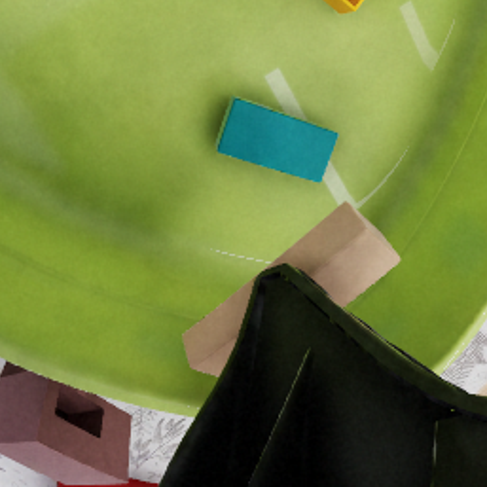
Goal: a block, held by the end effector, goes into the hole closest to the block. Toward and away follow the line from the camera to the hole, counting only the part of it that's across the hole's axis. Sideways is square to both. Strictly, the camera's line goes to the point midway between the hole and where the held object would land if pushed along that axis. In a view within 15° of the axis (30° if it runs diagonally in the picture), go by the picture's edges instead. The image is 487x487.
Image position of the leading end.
[211, 360]

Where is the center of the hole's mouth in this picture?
[80, 411]

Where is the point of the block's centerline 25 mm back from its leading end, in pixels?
[260, 323]

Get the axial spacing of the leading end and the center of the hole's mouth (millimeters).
79.6 mm

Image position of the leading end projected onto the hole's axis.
[223, 379]

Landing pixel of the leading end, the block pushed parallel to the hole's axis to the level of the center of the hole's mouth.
[68, 395]

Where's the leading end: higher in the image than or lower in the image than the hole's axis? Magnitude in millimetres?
Higher, 8.0 mm

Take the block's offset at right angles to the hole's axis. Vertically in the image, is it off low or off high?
High

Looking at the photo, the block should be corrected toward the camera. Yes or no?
No

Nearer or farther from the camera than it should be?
nearer

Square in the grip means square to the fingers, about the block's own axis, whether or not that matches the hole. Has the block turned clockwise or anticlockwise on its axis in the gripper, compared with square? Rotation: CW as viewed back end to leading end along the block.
Anticlockwise

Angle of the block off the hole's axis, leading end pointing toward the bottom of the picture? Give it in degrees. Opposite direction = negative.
15

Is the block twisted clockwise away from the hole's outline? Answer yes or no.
No

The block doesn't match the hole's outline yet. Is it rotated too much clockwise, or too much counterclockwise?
It's rotated too much counterclockwise.
